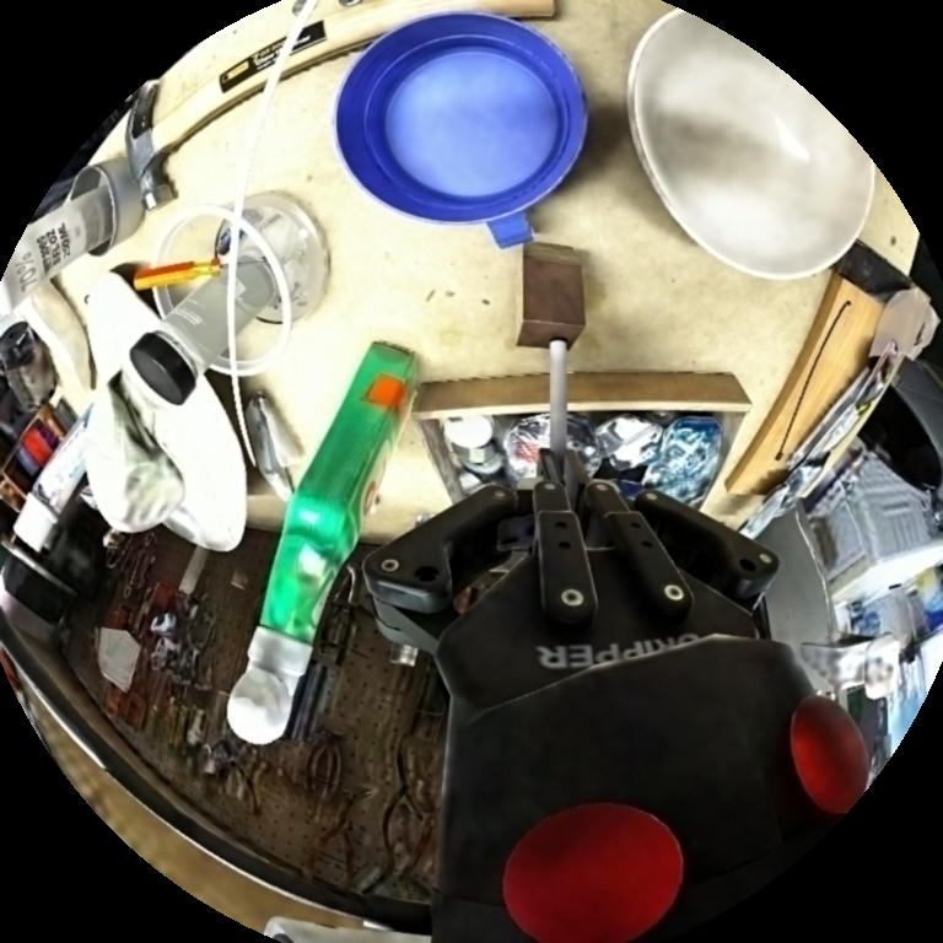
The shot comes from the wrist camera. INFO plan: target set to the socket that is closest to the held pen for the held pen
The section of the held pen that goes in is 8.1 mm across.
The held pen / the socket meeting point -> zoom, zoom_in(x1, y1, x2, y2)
zoom_in(490, 290, 620, 420)
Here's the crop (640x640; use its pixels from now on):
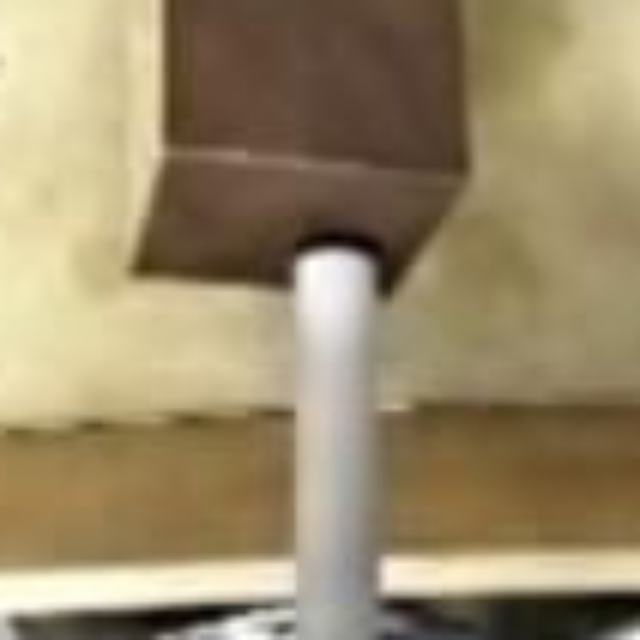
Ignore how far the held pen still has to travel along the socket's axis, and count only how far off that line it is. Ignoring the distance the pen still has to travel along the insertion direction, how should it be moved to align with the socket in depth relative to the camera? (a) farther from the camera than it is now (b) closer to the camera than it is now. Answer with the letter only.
a
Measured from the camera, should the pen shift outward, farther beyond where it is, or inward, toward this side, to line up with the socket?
Outward
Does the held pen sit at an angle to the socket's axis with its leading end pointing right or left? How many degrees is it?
0°
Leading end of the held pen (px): (334, 253)
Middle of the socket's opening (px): (339, 249)
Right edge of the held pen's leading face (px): (375, 254)
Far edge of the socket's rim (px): (339, 265)
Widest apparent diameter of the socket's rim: 88 px
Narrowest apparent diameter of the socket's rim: 34 px
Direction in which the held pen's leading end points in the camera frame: [0.03, -1.00, -0.02]
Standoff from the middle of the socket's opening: 2.1 mm
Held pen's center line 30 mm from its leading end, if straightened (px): (335, 544)
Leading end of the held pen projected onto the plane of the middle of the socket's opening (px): (334, 234)
